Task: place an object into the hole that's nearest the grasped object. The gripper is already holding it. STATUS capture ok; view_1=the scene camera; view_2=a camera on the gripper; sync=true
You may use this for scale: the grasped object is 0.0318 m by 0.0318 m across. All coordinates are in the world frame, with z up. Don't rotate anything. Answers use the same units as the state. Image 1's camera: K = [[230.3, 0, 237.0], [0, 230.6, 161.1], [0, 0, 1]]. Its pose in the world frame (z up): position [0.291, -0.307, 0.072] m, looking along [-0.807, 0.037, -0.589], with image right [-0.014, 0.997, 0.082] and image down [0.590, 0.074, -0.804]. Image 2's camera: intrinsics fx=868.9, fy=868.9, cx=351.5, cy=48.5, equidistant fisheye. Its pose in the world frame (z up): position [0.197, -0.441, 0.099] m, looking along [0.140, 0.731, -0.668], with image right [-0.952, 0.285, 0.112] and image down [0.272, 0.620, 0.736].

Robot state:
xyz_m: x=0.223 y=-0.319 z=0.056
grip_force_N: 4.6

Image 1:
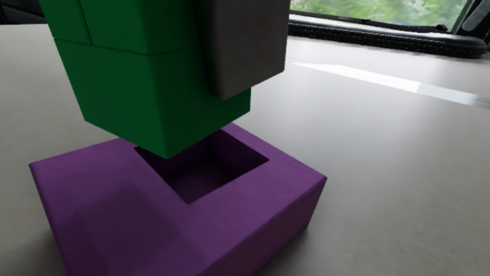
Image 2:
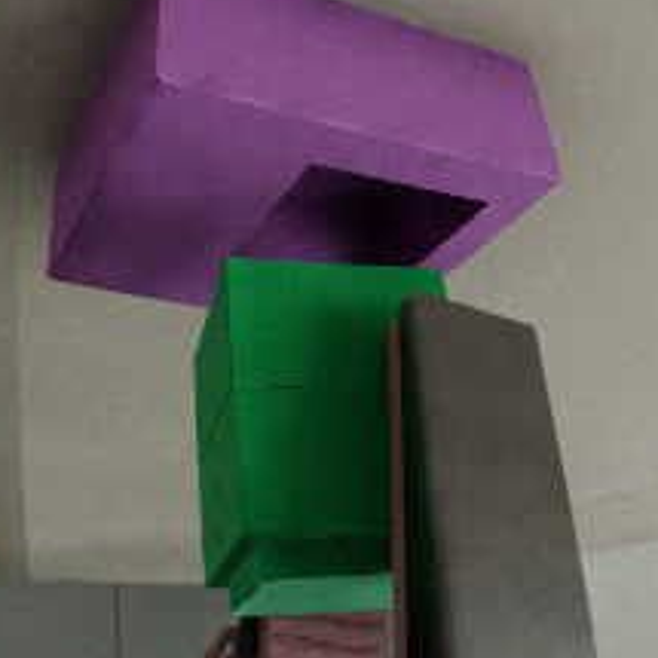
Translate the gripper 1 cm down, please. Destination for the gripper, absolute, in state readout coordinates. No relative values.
x=0.223 y=-0.319 z=0.046
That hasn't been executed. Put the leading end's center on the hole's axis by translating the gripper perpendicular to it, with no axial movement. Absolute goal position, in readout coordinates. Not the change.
x=0.216 y=-0.312 z=0.056
